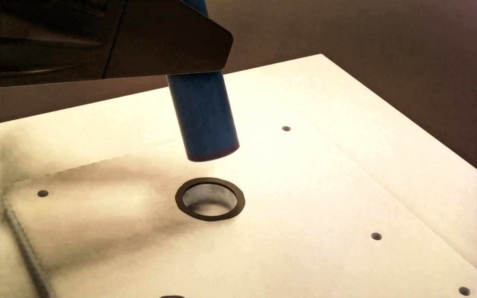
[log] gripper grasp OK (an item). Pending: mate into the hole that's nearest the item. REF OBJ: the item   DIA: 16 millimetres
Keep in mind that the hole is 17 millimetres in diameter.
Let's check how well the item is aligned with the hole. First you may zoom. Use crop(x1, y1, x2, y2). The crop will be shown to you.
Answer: crop(100, 0, 350, 250)
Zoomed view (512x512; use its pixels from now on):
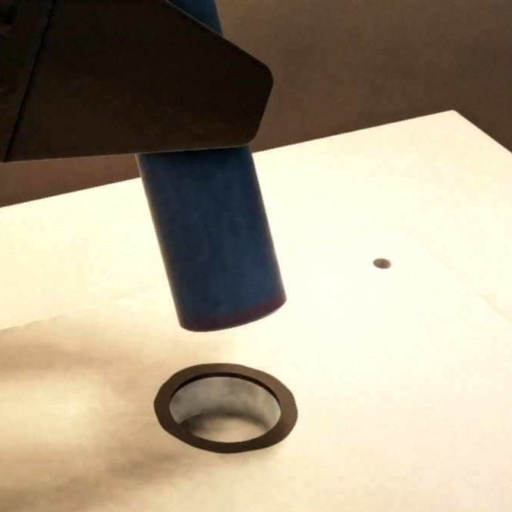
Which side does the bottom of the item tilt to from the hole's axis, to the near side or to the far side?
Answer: Near side
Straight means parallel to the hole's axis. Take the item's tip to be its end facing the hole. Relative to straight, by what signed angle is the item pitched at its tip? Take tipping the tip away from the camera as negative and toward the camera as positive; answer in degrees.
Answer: +20°
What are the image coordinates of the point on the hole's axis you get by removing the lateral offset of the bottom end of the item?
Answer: [232, 308]
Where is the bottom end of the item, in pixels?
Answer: [233, 314]
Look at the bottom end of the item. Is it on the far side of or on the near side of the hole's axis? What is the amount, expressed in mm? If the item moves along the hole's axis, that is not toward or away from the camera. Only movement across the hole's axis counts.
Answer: Near side, 1.5 mm
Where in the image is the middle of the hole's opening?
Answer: [225, 406]
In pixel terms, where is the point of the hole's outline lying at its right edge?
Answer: [281, 410]
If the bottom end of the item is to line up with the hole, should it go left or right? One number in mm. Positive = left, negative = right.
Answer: +0.2
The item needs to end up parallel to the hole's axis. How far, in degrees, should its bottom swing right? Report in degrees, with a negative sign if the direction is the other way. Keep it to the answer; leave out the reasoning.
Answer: -18
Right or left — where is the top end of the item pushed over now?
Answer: It is pushed over to the left.
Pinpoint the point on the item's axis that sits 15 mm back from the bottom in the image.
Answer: [209, 215]
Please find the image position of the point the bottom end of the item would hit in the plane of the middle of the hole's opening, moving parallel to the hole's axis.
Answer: [226, 412]
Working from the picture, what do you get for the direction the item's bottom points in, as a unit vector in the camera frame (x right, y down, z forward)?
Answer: [0.23, 0.94, 0.25]
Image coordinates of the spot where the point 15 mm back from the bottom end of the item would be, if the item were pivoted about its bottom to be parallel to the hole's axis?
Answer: [240, 226]
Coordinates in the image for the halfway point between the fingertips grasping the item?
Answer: [237, 110]
